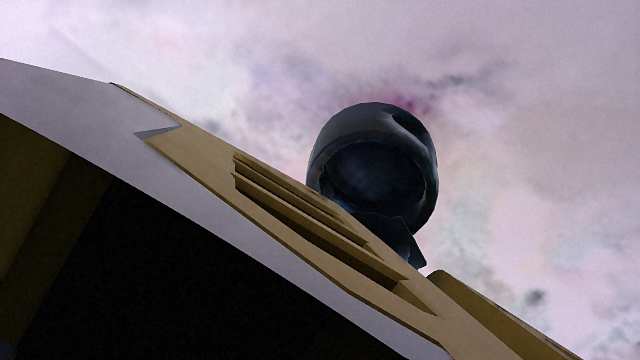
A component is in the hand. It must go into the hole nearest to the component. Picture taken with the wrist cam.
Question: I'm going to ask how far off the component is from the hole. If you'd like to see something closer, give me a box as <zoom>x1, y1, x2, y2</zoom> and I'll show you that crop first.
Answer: <zoom>160, 0, 520, 360</zoom>
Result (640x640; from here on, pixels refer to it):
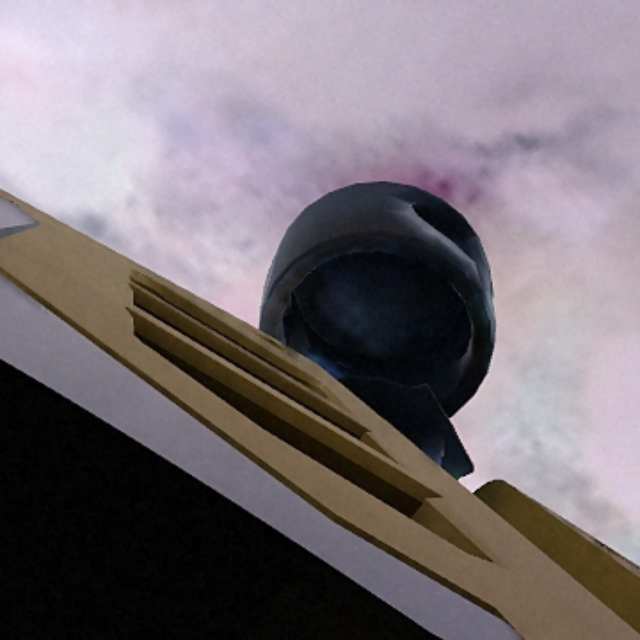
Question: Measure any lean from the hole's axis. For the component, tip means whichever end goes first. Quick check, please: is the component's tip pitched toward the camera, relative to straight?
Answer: Yes
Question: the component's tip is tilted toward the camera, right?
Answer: yes
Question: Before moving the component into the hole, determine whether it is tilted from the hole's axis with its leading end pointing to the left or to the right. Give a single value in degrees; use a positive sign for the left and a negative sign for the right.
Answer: -3
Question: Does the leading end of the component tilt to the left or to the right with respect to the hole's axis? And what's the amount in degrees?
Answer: 3° right
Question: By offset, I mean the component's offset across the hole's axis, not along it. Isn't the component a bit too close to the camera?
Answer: No
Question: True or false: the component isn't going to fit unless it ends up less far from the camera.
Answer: True
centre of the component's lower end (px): x=366, y=450
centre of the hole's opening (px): x=375, y=343
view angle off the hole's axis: 28°
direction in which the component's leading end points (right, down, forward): [0.16, -0.54, 0.82]
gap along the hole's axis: 1.5 mm
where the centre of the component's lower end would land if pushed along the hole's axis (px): x=367, y=439
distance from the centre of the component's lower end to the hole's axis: 7.7 mm
